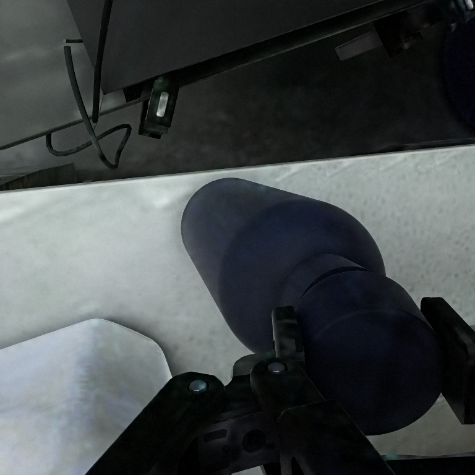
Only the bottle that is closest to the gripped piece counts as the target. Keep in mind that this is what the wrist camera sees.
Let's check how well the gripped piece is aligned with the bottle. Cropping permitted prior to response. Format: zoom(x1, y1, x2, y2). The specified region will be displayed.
zoom(270, 210, 470, 410)
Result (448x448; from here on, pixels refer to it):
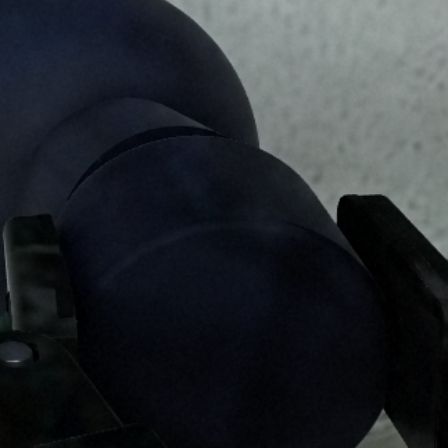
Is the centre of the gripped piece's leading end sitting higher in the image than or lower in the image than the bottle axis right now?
lower
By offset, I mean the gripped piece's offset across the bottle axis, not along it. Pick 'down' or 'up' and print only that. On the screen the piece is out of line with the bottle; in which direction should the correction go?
up
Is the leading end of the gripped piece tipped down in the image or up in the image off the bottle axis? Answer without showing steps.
up
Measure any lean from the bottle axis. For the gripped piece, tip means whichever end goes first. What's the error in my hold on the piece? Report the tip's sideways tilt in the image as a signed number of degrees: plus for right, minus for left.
12.2°
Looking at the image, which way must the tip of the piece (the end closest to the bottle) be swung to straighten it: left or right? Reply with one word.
left
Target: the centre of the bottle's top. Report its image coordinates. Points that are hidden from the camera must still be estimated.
(169, 242)
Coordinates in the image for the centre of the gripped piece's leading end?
(186, 265)
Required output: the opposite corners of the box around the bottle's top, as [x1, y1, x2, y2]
[55, 125, 279, 356]
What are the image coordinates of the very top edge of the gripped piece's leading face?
(196, 132)
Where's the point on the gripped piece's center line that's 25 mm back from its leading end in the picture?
(224, 361)
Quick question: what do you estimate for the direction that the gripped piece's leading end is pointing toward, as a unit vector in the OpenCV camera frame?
[0.01, -0.32, 0.95]
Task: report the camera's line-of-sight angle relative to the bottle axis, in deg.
29.6°
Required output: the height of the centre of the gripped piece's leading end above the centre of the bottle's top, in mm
5 mm
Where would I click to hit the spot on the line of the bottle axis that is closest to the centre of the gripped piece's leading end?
(184, 254)
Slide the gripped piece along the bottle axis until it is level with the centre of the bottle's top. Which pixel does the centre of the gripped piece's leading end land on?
(171, 253)
